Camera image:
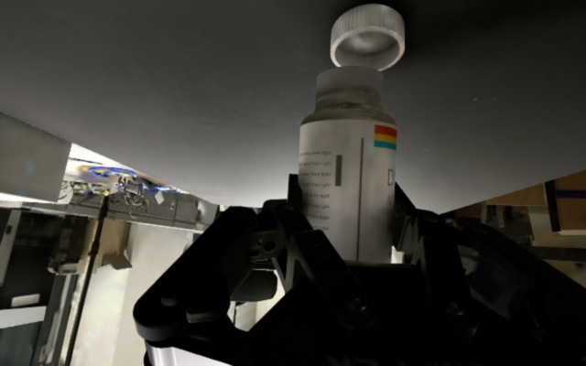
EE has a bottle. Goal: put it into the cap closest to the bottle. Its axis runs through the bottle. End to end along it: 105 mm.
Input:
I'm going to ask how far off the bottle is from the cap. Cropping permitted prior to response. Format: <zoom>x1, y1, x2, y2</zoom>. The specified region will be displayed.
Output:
<zoom>160, 0, 510, 350</zoom>
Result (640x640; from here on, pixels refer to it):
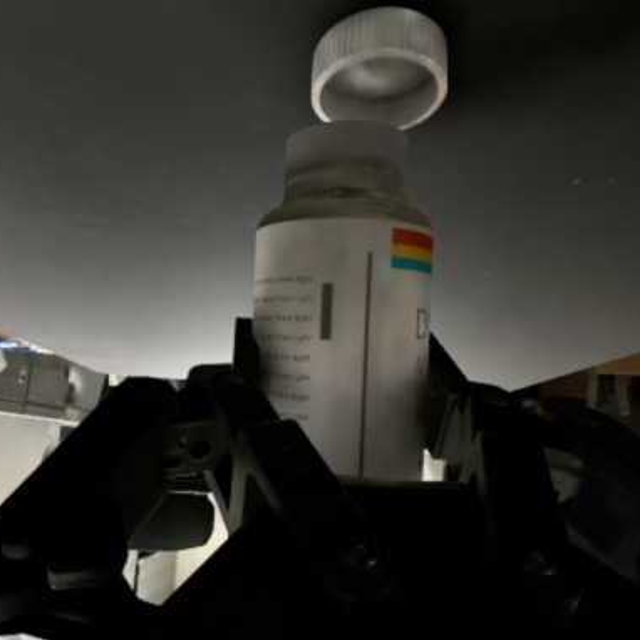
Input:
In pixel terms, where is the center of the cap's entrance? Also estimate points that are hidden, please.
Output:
x=377, y=97
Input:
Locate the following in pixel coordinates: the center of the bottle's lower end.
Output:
x=346, y=143
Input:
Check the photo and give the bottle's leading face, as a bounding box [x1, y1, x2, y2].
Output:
[286, 120, 408, 161]
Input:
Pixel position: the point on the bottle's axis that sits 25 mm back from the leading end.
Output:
x=342, y=229
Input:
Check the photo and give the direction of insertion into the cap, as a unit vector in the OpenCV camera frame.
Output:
[0.07, -0.97, 0.22]
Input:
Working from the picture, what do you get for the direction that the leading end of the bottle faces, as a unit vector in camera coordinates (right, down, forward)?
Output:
[0.04, -1.00, -0.01]
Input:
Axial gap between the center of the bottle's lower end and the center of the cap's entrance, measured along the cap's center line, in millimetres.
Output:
17.8 mm
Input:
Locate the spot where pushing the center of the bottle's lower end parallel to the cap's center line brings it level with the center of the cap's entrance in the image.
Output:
x=348, y=89
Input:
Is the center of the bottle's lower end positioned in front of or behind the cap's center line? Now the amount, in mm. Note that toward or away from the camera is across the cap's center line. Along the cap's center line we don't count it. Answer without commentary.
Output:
in front, 4.5 mm
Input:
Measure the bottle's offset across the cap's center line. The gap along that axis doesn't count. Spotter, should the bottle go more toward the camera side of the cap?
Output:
No
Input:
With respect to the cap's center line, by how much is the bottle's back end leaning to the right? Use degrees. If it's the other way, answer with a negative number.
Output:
-1
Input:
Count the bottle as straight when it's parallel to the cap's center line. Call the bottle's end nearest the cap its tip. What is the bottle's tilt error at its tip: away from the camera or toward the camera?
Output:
The tip is off by 13° toward the camera.
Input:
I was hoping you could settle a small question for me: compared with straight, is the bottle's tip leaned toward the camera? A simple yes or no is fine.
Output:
Yes
